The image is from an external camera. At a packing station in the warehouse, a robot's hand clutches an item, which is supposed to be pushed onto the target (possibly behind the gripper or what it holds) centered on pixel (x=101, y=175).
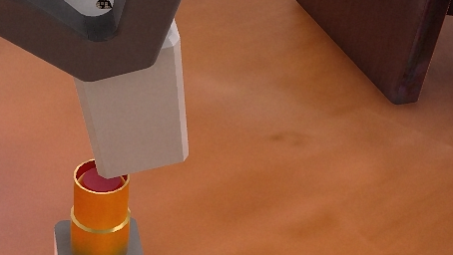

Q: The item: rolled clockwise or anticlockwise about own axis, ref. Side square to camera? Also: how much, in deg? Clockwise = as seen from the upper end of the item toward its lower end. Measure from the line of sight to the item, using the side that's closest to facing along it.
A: Anticlockwise, 3.8°
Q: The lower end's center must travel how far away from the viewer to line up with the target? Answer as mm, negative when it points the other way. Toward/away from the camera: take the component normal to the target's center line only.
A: -6
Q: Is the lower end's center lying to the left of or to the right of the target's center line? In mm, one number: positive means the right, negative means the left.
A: +7
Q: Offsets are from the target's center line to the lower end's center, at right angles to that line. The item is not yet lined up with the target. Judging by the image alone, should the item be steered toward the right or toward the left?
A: Toward the left
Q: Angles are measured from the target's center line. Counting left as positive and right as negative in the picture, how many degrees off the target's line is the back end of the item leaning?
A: 7.6°
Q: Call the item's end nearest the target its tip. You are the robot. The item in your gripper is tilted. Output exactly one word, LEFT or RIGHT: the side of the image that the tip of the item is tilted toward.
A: RIGHT
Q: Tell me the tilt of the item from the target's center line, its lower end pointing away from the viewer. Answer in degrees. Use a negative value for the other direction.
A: +20.2
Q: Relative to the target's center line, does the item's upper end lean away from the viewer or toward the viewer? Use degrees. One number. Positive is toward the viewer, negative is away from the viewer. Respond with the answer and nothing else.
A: +20.2
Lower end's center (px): (135, 132)
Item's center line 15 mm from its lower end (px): (129, 95)
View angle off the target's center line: 49.9°
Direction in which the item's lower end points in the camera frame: [0.01, 0.49, 0.87]
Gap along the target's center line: 9 mm
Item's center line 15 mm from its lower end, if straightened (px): (139, 79)
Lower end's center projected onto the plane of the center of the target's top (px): (133, 161)
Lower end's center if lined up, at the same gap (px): (102, 145)
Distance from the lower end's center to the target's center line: 9 mm
